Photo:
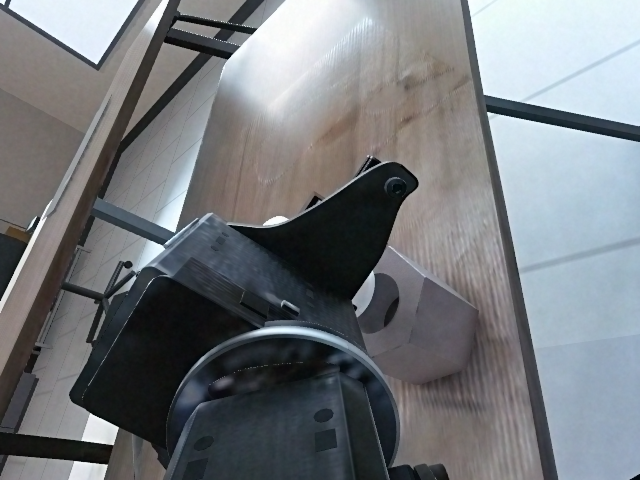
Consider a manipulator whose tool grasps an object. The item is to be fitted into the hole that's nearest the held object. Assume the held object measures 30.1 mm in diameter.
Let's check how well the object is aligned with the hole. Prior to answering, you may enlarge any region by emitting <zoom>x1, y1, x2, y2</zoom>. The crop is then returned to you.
<zoom>290, 240, 430, 380</zoom>
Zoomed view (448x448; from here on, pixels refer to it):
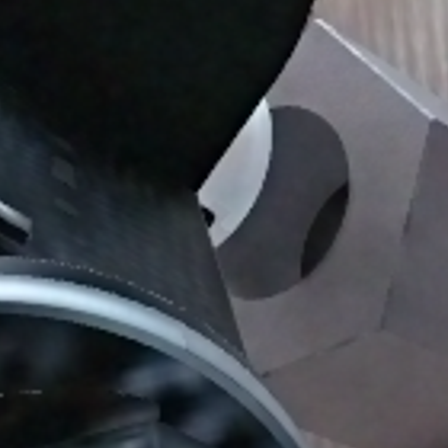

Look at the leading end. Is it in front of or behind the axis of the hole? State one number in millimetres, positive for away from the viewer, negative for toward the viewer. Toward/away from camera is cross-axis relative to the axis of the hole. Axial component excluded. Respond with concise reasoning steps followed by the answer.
Leading end at (190, 161), hole at (266, 200)
Gap along the axis ≈ 19.9 mm
Pushed straight in, it lands at (276, 204)
Its miss has a component of 11.2 px toward the viewer
Scale that way ≈ 4.84 px/mm
Offset = 11.2 / 4.84 = 2.3 mm
Final answer: -2.3

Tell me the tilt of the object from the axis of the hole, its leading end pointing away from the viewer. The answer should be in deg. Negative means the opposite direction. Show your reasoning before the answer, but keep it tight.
If it were straight, the object would be seen about 47° from end-on
It's seen about 47° from end-on
Its back end leans 47 - 47 = 0°
Final answer: 0

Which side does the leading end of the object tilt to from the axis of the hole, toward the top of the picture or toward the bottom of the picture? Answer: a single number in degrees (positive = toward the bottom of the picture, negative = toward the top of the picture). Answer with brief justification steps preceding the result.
Leading end at (190, 161)
10 mm back along its center line: (142, 138)
If it were straight, that would be at (143, 137)
The difference has a component of 1.1 px toward the bottom of the picture
At about 7.2 px/mm, that's 1.1 / 7.2 = 0.2 mm
Its back end leans asin(0.2 / 10) = 1° that way, so its leading end points toward the top of the picture
Final answer: -1

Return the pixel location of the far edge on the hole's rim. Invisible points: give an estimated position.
(203, 168)

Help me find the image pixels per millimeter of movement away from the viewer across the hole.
4.8

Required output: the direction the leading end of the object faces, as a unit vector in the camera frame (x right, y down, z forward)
[0.71, 0.39, 0.59]

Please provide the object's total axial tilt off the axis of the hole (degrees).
1°

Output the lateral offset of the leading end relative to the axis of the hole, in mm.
2.3 mm
